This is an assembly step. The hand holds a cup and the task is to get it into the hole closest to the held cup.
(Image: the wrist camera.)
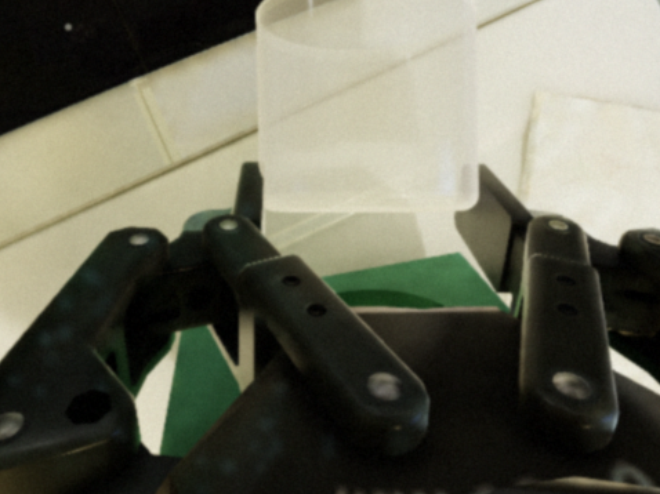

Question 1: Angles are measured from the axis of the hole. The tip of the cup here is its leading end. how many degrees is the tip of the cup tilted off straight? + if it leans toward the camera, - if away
+24°
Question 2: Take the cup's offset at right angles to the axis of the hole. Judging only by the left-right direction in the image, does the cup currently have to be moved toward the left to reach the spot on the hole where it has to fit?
Yes
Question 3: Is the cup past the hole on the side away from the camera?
Yes
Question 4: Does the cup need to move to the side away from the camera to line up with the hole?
No
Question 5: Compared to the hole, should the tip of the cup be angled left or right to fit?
Right.
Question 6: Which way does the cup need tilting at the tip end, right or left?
Right
